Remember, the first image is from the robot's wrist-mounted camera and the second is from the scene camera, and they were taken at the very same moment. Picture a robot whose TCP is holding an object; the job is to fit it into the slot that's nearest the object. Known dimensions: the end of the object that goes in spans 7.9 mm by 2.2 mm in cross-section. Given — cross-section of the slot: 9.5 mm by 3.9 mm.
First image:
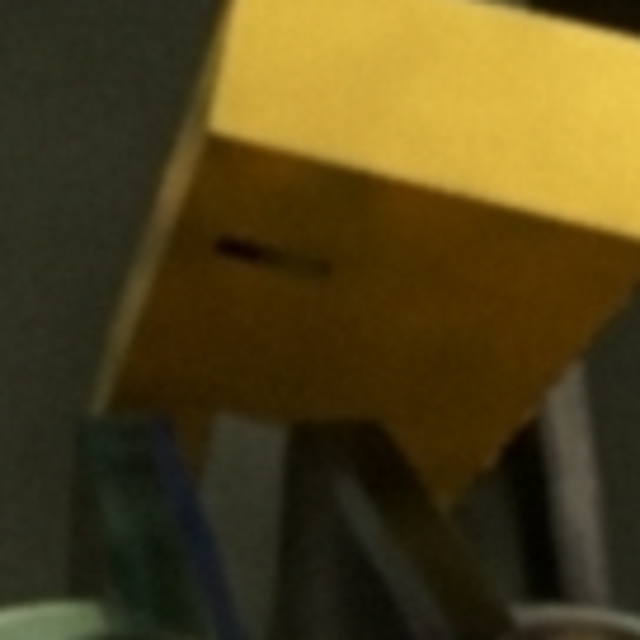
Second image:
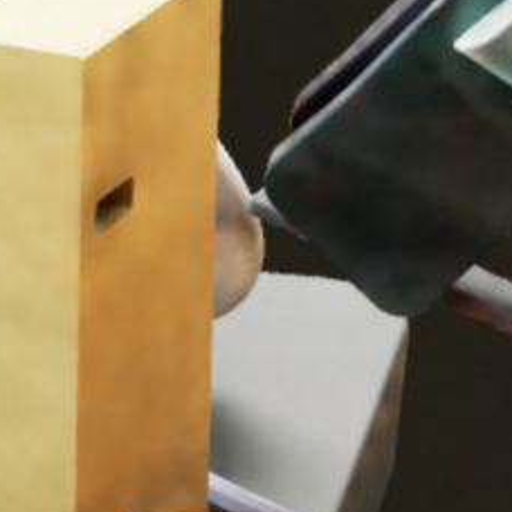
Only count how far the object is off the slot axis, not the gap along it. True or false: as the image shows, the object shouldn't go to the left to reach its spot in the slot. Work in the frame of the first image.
False
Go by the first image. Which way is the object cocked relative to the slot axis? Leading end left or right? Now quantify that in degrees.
Right, 1°
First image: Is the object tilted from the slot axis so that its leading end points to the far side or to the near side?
Near side
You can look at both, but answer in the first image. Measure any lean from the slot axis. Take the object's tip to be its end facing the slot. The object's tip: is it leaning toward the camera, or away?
toward
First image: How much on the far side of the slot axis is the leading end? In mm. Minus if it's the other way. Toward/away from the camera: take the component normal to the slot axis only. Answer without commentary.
-3.6
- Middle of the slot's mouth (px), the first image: (272, 257)
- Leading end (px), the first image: (261, 421)
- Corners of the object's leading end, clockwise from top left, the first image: (209, 410), (213, 408), (314, 431), (308, 433)
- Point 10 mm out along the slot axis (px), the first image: (251, 369)
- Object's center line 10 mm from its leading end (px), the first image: (236, 550)
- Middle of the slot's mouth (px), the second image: (114, 206)
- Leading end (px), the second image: (261, 192)
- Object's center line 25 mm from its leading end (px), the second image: (483, 295)
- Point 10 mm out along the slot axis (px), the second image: (204, 222)
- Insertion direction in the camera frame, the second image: [-0.93, -0.15, 0.34]
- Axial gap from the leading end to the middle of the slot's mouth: 15.6 mm
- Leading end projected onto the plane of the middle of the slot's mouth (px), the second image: (119, 168)
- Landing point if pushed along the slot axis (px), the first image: (294, 242)
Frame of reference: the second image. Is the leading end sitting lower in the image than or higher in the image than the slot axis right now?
Higher
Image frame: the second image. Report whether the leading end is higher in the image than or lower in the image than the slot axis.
Higher
